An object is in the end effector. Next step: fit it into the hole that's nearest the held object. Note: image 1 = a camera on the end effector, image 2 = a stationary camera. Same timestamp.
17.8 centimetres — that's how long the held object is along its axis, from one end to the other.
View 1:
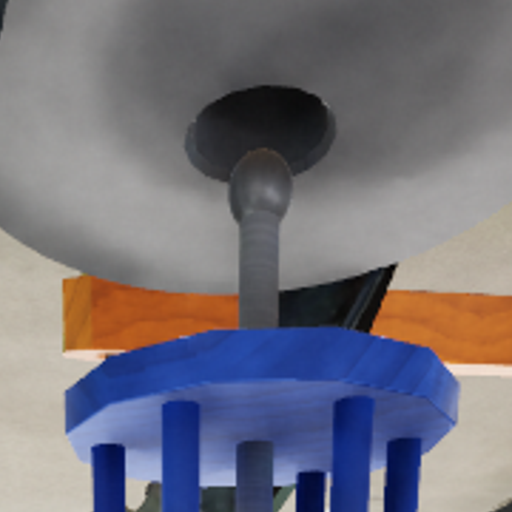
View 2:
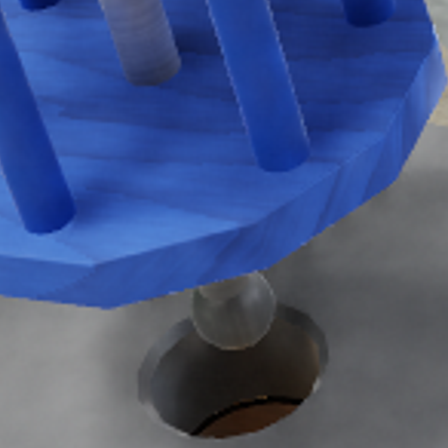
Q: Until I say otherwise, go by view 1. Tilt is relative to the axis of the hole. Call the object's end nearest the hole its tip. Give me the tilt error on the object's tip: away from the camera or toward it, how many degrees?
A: Toward the camera, 2°
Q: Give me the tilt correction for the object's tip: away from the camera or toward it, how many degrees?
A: Away from the camera, 2°
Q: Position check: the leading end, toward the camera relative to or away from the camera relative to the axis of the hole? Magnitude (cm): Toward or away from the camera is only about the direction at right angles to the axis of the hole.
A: Toward, 0.2 cm
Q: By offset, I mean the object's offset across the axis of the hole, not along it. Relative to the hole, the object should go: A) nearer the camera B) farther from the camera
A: B
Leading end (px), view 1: (261, 153)
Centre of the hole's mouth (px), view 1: (260, 139)
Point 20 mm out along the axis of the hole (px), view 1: (258, 322)
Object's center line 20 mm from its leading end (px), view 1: (257, 340)
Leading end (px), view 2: (242, 337)
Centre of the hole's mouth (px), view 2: (232, 368)
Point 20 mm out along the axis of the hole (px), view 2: (185, 204)
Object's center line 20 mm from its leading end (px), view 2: (188, 175)
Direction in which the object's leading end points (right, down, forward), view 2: [0.25, 0.82, 0.51]
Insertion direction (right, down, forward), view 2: [0.22, 0.84, 0.50]
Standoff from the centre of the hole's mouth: 0.3 cm
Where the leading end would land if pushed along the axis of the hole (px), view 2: (248, 357)
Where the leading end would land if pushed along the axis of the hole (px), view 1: (261, 128)
